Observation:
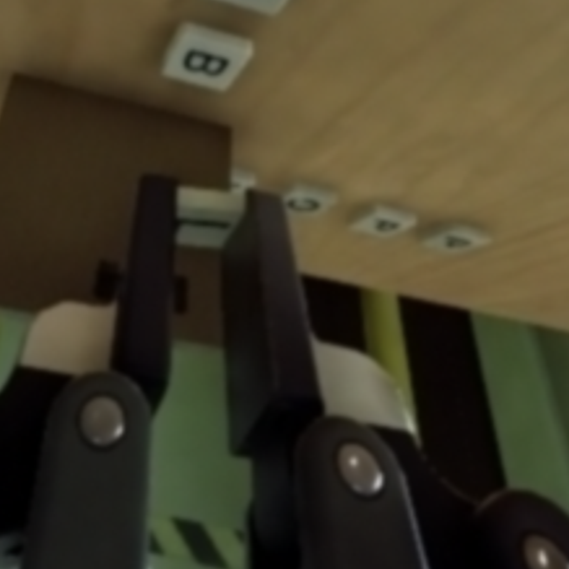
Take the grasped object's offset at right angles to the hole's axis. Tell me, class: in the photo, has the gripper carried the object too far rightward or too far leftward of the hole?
It has carried it too far rightward.
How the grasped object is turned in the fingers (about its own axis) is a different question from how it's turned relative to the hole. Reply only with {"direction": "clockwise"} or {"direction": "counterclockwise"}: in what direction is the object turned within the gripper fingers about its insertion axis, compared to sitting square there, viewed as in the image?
{"direction": "counterclockwise"}
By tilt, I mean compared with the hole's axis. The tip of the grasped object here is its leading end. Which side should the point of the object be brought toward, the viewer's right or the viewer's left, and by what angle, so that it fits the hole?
The viewer's left, 7°
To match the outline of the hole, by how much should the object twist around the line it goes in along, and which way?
Clockwise, 4°.
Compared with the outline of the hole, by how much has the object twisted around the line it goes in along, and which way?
Anticlockwise, 4°.
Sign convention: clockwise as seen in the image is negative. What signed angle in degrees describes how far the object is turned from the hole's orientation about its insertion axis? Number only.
4
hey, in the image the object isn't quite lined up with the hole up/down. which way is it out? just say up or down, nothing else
up
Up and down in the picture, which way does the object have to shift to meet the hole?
Down
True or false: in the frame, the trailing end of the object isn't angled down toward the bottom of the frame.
True
